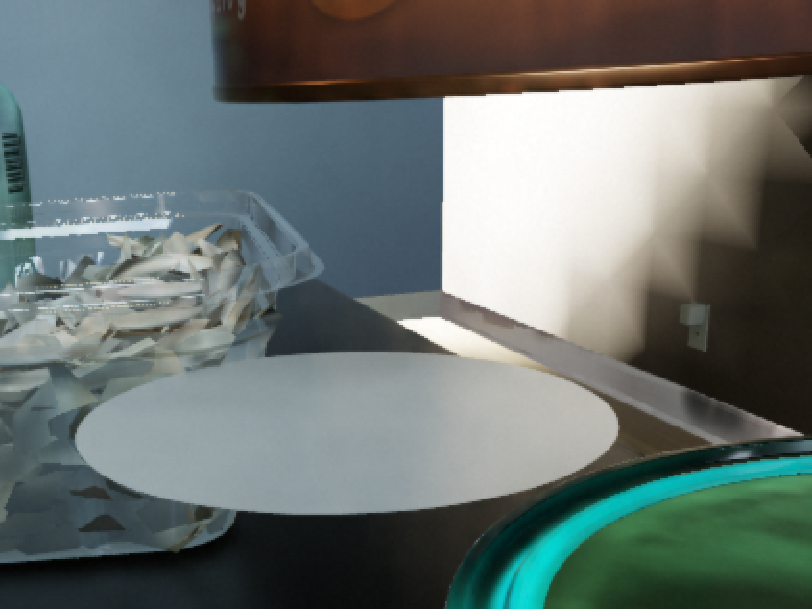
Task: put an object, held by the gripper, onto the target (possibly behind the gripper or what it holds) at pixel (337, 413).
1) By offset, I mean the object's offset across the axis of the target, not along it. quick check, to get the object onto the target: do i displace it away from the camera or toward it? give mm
toward the camera, 14.8 mm

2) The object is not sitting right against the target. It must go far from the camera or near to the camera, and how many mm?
Near to the camera, by 14.8 mm.

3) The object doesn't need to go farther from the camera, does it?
No, it doesn't.

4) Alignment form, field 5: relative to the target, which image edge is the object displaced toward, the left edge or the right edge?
Right edge

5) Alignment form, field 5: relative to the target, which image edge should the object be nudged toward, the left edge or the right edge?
Left edge
